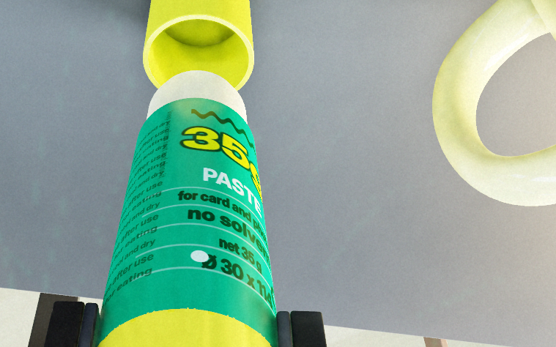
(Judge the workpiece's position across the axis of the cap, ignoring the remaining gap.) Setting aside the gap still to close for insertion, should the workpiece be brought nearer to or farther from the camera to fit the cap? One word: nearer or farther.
nearer
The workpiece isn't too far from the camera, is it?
Yes, it is.
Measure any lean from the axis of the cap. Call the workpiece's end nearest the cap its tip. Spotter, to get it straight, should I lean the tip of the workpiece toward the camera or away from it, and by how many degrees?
Toward the camera, 15°
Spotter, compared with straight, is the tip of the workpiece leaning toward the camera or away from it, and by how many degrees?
Away from the camera, 15°
